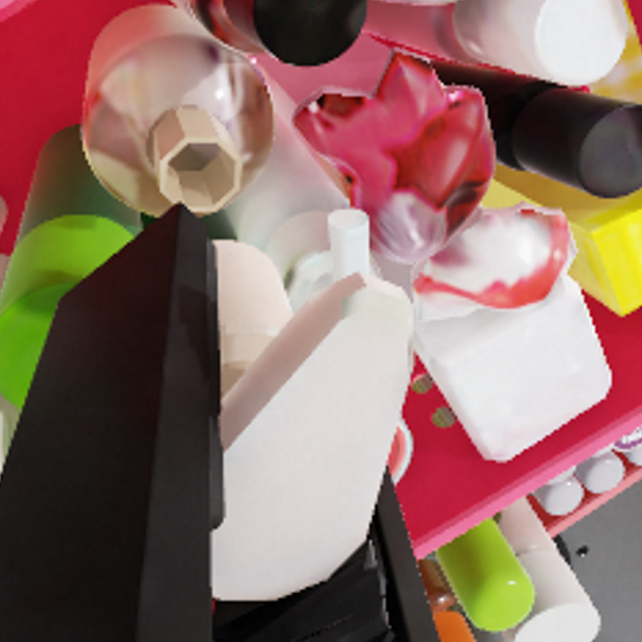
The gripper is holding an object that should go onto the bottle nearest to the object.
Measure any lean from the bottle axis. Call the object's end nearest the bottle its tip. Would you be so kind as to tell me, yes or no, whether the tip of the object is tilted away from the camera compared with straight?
No

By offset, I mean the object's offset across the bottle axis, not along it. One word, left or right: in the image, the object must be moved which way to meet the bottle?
right

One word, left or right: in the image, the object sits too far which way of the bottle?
left

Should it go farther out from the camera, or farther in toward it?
Farther in toward the camera, 9.2 mm.

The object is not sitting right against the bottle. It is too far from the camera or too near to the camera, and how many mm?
Too far from the camera, by 9.2 mm.

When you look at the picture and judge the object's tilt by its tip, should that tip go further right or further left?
The tip should go further left.

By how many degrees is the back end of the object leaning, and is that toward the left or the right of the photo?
4.4°, toward the left.

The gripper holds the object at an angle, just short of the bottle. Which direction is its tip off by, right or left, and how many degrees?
Right, 4.4 degrees
